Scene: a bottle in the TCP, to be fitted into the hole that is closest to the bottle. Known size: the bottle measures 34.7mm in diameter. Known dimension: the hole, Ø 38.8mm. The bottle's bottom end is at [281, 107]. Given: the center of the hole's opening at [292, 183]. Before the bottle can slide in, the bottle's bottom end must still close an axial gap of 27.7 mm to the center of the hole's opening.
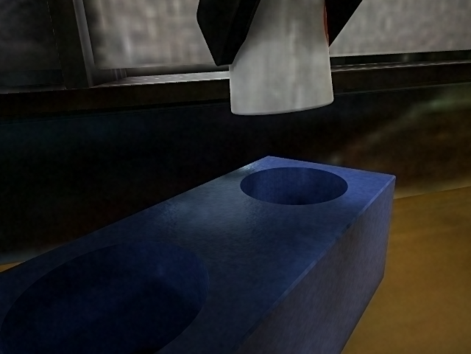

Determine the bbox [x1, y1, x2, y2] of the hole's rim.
[240, 167, 347, 205]

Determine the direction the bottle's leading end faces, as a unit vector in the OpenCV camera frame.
[0.12, 0.94, 0.30]

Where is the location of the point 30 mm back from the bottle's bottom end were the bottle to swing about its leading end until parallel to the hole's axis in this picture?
[280, 10]

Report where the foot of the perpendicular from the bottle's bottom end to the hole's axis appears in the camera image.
[292, 106]

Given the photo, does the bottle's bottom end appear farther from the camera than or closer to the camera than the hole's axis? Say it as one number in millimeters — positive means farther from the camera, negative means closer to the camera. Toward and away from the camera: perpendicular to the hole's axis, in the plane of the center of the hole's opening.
+1
